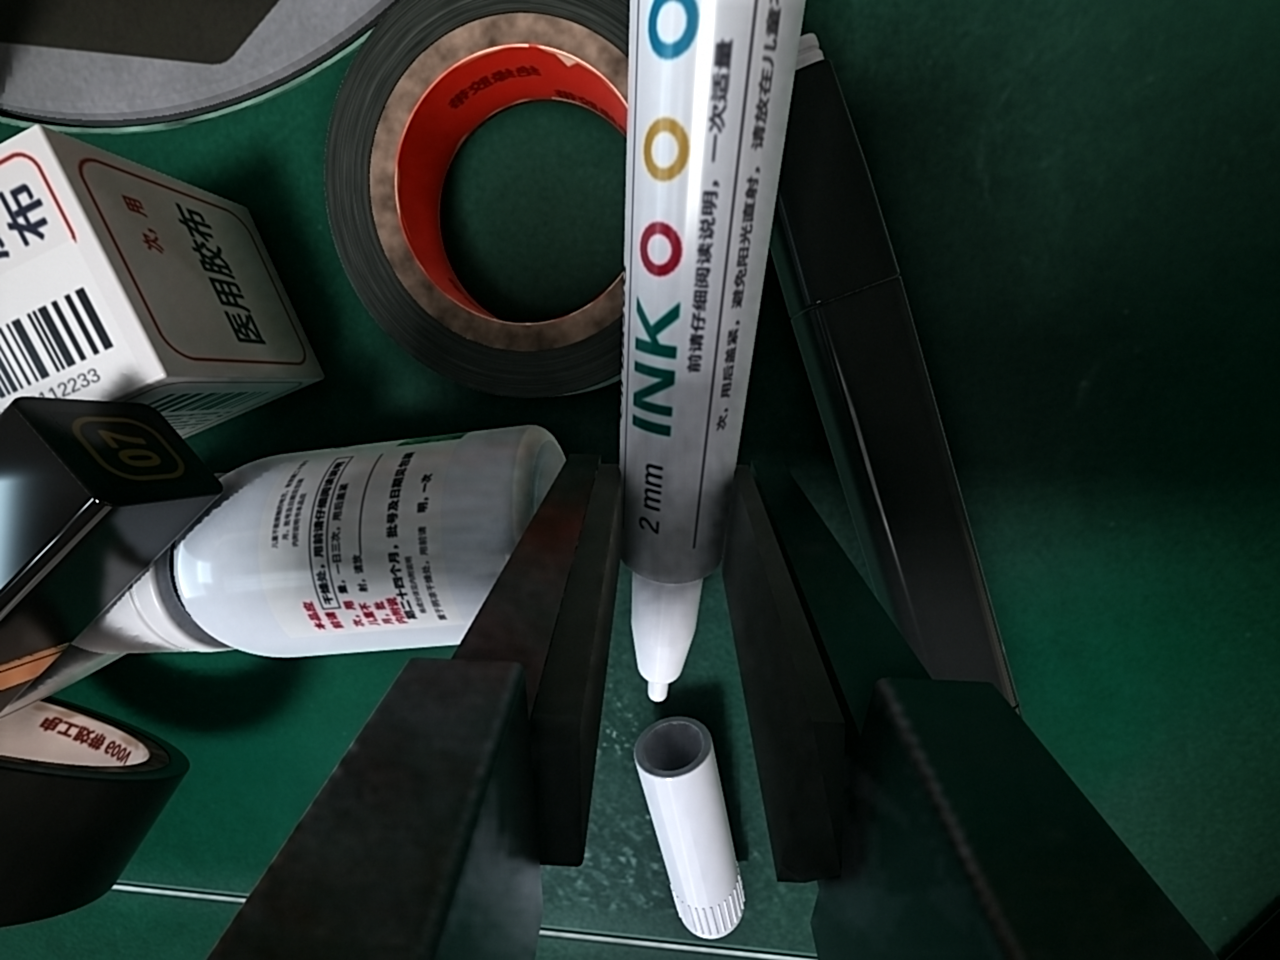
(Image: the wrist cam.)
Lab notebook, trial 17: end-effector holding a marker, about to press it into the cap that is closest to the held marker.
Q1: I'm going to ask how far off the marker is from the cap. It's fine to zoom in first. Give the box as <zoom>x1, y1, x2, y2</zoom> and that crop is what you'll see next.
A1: <zoom>530, 490, 880, 840</zoom>
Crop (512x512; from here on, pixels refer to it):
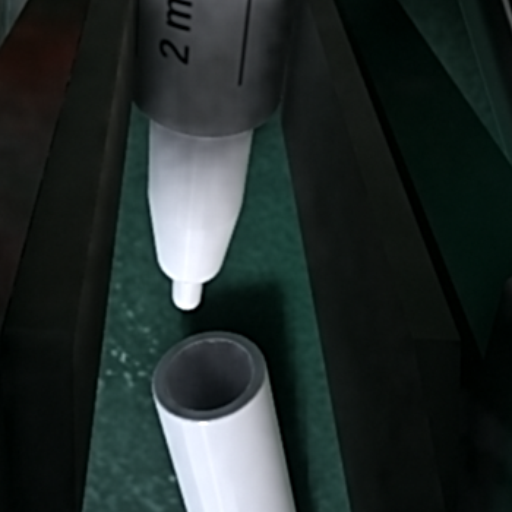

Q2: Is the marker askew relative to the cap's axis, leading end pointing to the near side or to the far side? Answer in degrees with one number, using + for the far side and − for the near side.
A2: 15

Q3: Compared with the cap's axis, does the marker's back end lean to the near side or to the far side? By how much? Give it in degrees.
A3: Near side, 15°

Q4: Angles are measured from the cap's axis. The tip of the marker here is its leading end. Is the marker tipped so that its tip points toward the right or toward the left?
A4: Its tip points toward the left.

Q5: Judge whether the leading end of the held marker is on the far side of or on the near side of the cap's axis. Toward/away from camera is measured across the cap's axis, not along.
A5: Near side

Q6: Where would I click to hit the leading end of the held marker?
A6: [186, 303]

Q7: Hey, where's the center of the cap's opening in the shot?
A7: [208, 373]

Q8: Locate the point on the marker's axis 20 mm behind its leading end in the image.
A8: [196, 180]

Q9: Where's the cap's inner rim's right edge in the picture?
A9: [251, 361]

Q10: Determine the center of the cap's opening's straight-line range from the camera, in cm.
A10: 11.3 cm

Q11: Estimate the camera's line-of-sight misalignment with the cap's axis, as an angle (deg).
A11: 46°

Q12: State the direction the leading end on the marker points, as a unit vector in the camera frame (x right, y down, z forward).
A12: [-0.04, 0.85, 0.52]

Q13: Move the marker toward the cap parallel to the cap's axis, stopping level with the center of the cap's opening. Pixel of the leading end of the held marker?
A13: [208, 393]

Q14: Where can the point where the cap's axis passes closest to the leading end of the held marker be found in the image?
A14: [186, 285]

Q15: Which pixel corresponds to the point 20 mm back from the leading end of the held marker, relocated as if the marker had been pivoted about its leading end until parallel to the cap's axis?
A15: [149, 157]
